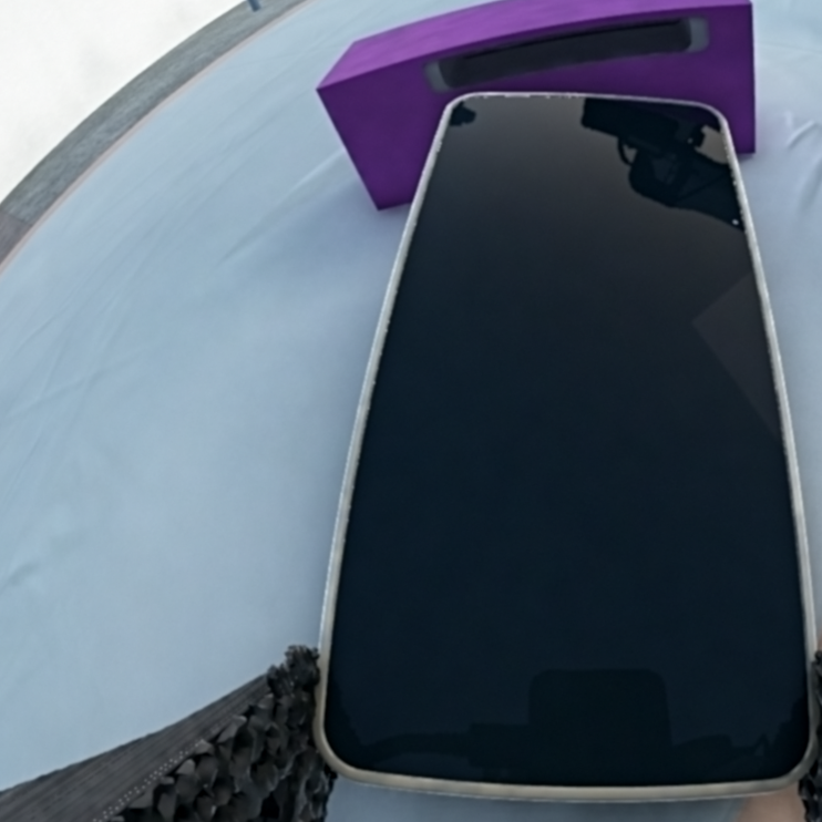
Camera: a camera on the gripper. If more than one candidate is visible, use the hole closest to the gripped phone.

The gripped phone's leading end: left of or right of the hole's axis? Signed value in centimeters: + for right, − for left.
0.80
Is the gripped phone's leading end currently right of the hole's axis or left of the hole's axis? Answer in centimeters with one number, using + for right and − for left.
0.80
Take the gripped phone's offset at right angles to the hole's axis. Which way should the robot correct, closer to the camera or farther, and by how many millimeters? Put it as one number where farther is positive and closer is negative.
-9.3 mm
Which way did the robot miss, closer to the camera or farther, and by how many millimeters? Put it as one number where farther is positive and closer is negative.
+9.3 mm
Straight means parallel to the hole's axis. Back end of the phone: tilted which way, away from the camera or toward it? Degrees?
Away from the camera, 4°
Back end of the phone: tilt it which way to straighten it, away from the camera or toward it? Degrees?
Toward the camera, 4°
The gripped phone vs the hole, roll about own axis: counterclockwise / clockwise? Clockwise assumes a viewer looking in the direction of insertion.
clockwise
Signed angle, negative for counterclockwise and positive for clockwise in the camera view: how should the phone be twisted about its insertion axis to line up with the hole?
-13°
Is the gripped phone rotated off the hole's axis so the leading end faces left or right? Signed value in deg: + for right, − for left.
0
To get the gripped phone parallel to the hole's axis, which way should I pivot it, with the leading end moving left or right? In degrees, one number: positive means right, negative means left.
0
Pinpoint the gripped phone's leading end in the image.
(586, 106)
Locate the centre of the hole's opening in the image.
(562, 50)
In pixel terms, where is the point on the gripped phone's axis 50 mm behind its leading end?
(581, 214)
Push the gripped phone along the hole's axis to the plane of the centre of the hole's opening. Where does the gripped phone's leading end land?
(586, 76)
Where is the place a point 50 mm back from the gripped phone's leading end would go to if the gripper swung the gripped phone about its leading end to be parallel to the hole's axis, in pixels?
(583, 203)
